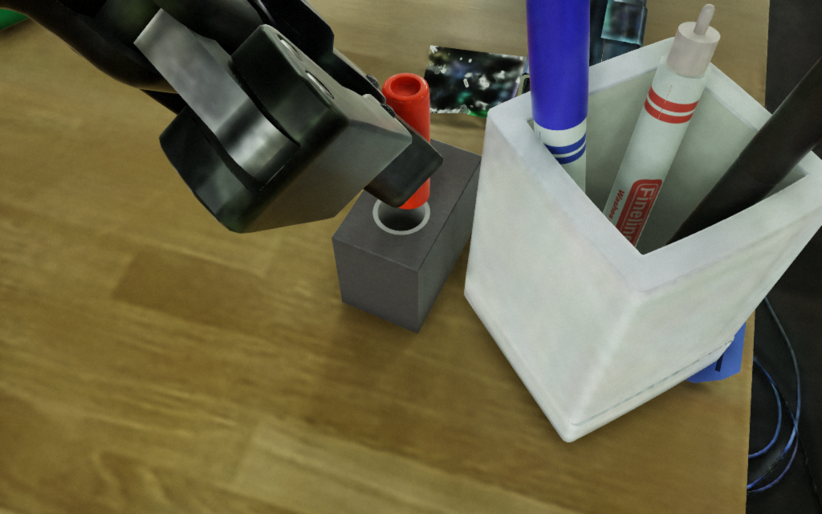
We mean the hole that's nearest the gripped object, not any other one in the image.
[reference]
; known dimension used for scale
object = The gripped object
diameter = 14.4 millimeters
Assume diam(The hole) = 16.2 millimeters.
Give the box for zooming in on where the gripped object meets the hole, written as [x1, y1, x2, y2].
[300, 60, 550, 310]
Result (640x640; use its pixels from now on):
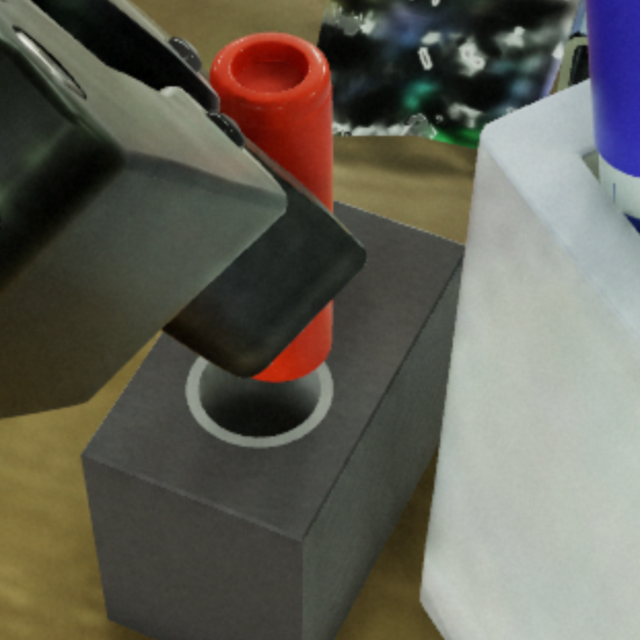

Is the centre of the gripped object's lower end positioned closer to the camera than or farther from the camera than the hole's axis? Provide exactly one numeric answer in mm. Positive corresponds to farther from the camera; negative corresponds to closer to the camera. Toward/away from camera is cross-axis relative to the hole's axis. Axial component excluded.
3

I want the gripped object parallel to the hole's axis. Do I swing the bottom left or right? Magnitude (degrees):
0°

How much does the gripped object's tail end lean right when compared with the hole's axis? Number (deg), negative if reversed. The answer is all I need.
0

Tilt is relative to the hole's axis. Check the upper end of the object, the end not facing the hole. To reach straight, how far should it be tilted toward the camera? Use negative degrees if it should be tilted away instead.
3°

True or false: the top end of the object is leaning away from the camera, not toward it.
True

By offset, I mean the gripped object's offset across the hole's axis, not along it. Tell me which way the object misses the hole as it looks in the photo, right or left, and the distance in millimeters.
Right, 2 millimeters

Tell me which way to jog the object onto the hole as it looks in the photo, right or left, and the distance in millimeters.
Left, 2 millimeters

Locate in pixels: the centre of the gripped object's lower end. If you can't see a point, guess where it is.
[276, 341]

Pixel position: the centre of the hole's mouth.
[259, 388]

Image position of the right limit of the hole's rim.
[321, 387]

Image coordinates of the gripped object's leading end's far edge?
[275, 301]

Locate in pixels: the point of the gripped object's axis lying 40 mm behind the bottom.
[270, 101]

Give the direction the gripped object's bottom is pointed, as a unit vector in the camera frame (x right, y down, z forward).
[0.01, 0.61, 0.79]

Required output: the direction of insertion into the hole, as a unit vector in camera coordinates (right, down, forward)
[0.00, 0.57, 0.82]

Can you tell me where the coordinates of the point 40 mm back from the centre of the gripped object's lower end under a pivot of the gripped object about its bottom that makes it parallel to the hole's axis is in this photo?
[273, 114]

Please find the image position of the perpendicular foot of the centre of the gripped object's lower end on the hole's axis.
[258, 359]

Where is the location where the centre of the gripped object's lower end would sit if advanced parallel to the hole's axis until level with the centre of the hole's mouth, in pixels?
[276, 371]
